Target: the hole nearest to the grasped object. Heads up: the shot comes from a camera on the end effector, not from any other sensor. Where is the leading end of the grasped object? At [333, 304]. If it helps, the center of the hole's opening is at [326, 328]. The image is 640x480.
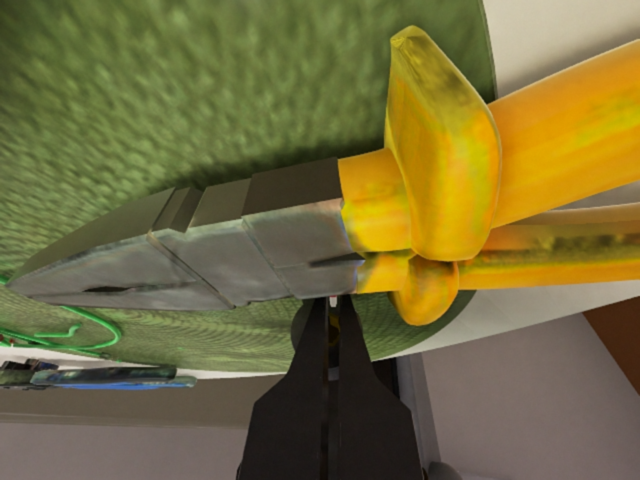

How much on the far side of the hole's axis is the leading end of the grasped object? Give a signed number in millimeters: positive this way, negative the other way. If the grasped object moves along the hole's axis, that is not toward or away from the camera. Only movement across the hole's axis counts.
6.7
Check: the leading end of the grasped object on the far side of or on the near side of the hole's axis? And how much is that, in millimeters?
6.7 mm to the far side
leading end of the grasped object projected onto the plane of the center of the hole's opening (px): [333, 307]
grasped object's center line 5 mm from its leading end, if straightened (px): [332, 298]
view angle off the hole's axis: 19 deg
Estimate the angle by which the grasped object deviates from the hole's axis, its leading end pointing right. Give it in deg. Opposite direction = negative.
-2
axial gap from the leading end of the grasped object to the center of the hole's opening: 2.4 mm
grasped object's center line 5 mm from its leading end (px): [332, 298]
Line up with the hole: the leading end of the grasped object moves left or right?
left
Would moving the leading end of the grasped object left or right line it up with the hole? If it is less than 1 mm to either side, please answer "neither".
left
